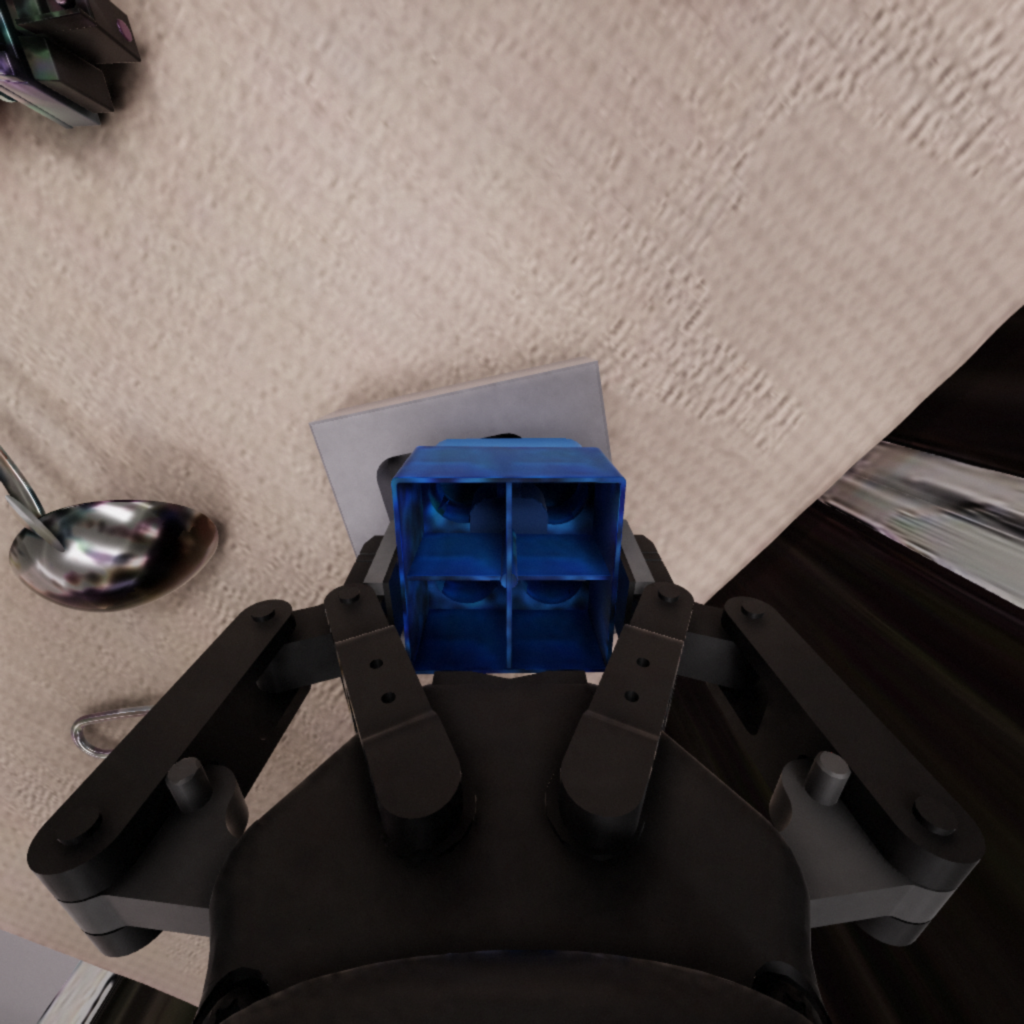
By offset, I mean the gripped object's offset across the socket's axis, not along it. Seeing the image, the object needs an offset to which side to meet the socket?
The left

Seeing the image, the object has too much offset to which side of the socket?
The right

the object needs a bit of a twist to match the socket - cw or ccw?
ccw

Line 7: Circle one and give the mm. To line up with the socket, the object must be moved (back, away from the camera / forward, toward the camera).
Back, away from the camera, 4.7 mm

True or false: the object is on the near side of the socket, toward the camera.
True
